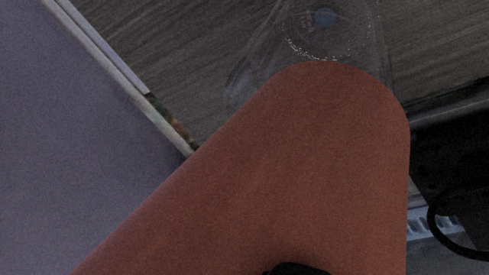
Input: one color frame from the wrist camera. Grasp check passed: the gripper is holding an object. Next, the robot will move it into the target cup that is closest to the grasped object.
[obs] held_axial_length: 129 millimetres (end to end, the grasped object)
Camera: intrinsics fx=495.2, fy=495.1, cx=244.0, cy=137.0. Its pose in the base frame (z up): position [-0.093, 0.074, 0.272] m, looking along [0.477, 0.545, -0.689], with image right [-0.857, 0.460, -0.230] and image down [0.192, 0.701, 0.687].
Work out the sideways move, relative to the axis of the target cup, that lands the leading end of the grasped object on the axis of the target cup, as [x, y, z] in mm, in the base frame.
[23.5, 18.5, 0.0]
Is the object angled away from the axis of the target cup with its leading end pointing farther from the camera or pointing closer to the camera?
farther
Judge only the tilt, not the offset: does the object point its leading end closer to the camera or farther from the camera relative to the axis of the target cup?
farther
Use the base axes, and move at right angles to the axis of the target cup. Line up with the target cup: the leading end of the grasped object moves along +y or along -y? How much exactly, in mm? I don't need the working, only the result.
+y, 19 mm
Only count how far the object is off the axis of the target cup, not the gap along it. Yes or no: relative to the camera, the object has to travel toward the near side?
No
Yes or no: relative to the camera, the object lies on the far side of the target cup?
No
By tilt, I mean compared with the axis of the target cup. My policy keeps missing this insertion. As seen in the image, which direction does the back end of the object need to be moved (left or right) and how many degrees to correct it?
Right, 9 degrees
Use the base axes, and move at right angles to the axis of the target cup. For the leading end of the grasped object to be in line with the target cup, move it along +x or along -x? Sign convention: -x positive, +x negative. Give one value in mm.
-23
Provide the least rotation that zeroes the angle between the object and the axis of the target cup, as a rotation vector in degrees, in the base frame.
[-9, -5, 0]
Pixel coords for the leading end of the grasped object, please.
(329, 127)
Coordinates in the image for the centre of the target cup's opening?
(306, 112)
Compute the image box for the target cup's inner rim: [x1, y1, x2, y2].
[230, 44, 388, 166]
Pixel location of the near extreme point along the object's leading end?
(345, 61)
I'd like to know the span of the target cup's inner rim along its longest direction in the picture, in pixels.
160 px
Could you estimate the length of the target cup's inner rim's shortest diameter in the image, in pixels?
120 px
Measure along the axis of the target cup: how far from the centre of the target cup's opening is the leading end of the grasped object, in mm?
38 mm
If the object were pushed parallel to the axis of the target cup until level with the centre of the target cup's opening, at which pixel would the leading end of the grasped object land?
(339, 70)
